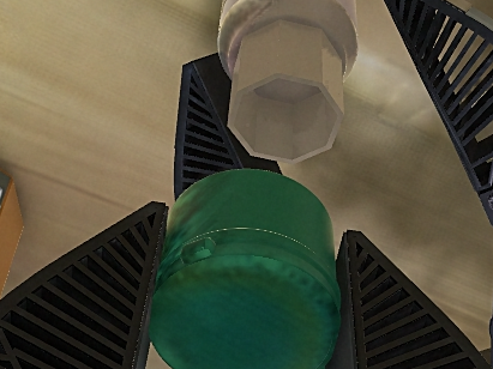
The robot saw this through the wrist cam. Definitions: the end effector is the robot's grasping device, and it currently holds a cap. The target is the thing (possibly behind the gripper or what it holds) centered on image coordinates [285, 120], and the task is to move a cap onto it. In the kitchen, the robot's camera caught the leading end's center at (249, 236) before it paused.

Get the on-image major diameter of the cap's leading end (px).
168 px
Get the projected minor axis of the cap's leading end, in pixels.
130 px
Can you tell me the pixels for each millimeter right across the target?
4.2
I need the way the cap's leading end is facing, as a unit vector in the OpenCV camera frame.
[0.03, -0.59, 0.81]
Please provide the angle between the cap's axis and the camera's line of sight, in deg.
39.7°
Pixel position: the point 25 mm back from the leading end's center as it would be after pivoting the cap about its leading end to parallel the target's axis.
(242, 338)
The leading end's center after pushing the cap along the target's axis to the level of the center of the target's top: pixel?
(259, 98)
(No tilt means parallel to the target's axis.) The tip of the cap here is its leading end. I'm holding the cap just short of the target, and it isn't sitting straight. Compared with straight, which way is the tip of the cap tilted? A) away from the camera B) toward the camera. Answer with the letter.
A
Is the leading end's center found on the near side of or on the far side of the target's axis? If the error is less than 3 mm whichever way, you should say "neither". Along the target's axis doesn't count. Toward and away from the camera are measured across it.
Near side
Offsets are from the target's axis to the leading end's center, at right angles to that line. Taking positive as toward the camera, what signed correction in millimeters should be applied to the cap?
-6.2 mm
